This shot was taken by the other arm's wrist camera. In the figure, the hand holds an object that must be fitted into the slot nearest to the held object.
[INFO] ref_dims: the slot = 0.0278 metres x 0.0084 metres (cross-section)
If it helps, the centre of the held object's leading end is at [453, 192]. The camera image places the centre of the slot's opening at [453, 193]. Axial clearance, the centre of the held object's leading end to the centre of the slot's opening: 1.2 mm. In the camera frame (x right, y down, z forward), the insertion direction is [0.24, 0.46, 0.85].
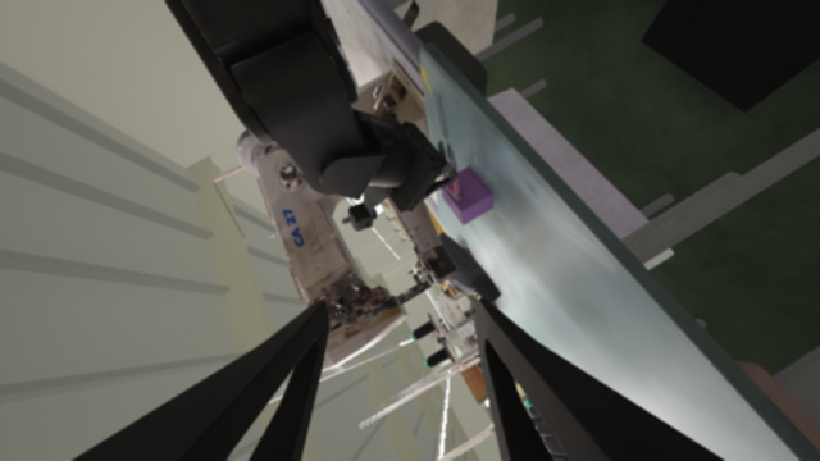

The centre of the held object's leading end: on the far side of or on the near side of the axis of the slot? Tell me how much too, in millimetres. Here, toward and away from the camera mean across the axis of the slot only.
Hard to tell from this view: somewhere between 5.0 mm to the near side and 6.0 mm to the far side. A closer look or another angle would help.
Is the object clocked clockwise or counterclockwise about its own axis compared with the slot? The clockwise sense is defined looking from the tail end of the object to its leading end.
counterclockwise
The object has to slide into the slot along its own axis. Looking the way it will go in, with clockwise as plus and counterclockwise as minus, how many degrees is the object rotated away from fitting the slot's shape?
-14°
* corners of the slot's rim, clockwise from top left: [446, 188], [450, 186], [460, 198], [455, 200]
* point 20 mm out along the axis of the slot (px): [451, 185]
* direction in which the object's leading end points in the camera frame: [0.25, 0.46, 0.85]
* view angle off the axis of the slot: 36°
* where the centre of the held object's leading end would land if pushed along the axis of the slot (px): [453, 193]
